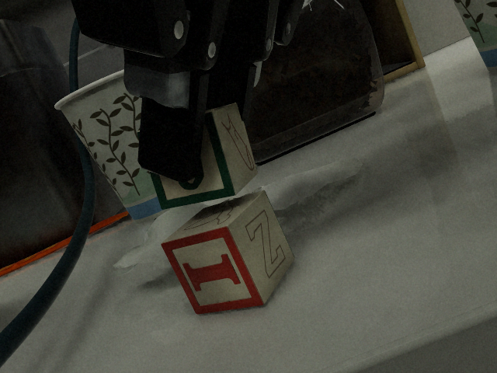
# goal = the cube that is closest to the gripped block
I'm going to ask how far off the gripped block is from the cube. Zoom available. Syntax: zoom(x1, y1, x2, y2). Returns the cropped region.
zoom(120, 120, 290, 290)
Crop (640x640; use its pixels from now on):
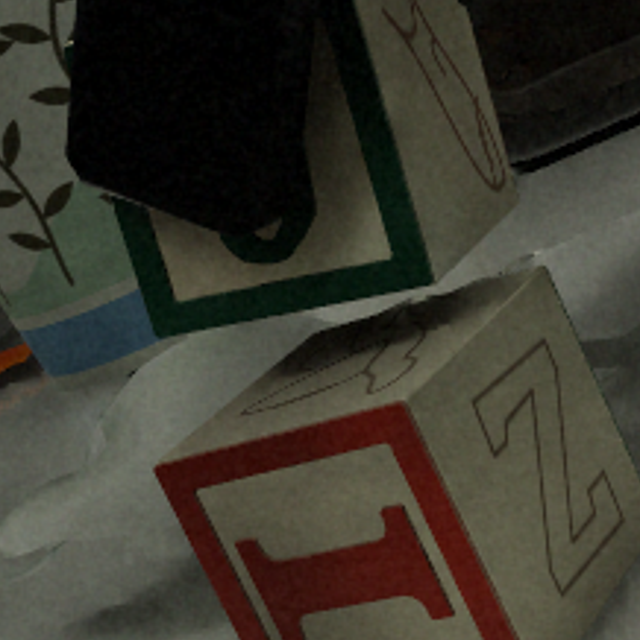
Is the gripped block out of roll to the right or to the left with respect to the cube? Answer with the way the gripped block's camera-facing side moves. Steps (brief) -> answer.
Across its leading end, its midline runs from [220, 294] to [482, 241]
Matched to the cube, that would run from [233, 286] to [472, 249]
So it's rolled about 11° to the right
So: right
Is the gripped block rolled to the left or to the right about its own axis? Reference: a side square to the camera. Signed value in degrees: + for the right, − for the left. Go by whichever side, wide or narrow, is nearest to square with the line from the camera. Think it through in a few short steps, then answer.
Across its leading end, its midline runs from [220, 294] to [482, 241]
Square to the camera, that would run from [206, 310] to [487, 228]
So it's rolled about 24° to the left
So: -24
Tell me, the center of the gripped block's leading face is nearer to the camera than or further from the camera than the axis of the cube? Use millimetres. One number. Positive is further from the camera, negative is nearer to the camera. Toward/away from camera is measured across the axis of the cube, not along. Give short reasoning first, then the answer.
Leading end at [347, 268], cube at [353, 360]
Gap along the axis ≈ 5.9 mm
Pushed straight on, it lands at [372, 320]
Its miss has a component of 28.6 px further from the camera
Scale that way ≈ 2.15 px/mm
Offset = 28.6 / 2.15 = 13.3 mm
So: 13.3
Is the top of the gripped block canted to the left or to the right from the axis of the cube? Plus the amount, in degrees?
right, 9 deg
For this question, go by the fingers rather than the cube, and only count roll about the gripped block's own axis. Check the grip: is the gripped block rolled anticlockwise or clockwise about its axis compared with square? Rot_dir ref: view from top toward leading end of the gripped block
anticlockwise
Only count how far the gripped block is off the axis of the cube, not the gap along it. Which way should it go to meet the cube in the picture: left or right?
Left
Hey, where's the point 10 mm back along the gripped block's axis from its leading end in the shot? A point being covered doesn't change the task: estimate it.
[320, 175]
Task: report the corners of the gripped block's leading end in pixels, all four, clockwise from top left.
[154, 341], [276, 254], [522, 203], [436, 286]
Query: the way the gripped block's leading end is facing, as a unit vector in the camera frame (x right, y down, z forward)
[0.26, 0.94, 0.20]
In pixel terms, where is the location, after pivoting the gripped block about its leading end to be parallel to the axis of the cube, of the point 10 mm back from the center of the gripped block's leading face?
[305, 180]
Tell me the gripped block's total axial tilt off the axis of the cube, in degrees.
9 deg
